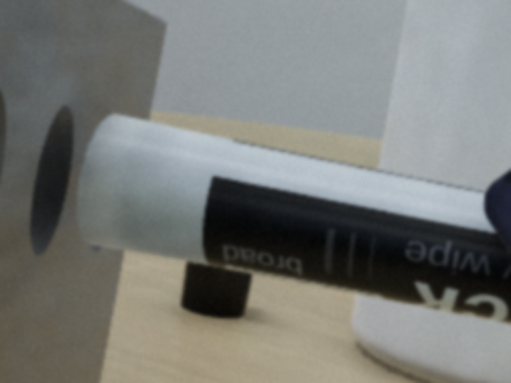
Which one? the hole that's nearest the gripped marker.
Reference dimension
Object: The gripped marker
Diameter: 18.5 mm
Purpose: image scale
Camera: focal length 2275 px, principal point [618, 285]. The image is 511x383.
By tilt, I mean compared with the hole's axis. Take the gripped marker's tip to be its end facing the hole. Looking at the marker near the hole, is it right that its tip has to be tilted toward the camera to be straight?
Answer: Yes

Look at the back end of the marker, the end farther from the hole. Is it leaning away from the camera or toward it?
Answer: Toward it

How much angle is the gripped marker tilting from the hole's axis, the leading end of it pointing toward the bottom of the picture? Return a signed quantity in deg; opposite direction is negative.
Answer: -0.4

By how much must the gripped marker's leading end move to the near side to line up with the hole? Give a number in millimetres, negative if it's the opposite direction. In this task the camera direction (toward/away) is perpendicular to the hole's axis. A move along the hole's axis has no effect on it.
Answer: 8.9

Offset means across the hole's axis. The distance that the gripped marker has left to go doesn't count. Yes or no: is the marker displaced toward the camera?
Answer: No

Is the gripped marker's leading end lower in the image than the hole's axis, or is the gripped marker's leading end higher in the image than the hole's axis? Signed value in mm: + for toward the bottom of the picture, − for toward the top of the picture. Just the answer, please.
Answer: -1.5

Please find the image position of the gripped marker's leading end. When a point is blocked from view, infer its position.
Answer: [100, 178]

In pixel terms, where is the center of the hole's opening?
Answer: [52, 180]

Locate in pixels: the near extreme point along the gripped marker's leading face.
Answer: [78, 174]

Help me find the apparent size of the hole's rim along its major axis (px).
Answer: 153

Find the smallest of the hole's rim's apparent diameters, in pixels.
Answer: 33

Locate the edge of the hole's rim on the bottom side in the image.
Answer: [38, 256]

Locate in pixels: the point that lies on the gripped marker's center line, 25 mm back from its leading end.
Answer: [273, 213]

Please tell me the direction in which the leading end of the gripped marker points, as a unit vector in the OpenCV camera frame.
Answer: [-0.98, -0.19, 0.10]

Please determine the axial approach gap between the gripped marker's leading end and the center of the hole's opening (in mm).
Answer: 4.6

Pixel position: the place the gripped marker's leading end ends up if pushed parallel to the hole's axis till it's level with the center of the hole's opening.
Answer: [68, 172]
